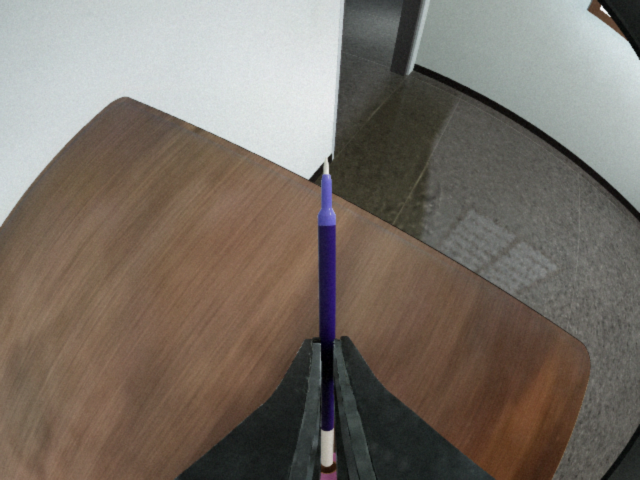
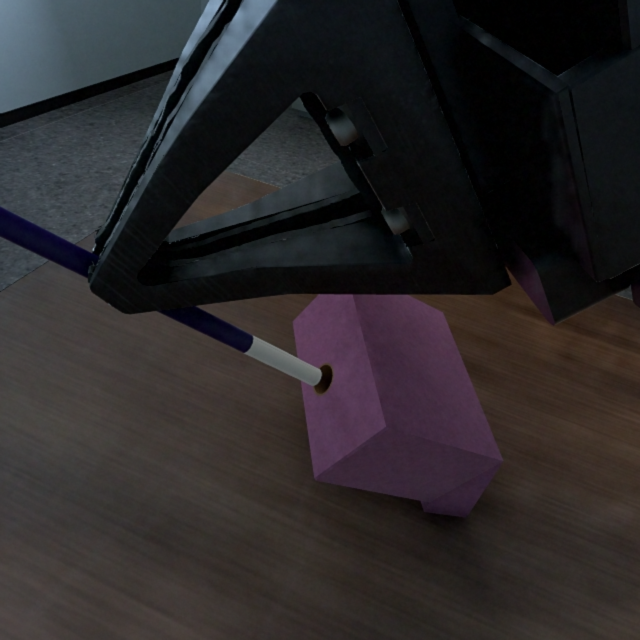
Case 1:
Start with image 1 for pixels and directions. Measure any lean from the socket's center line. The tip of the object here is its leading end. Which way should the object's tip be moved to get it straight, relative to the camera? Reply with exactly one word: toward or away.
toward

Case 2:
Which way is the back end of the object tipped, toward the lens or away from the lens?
Toward the lens
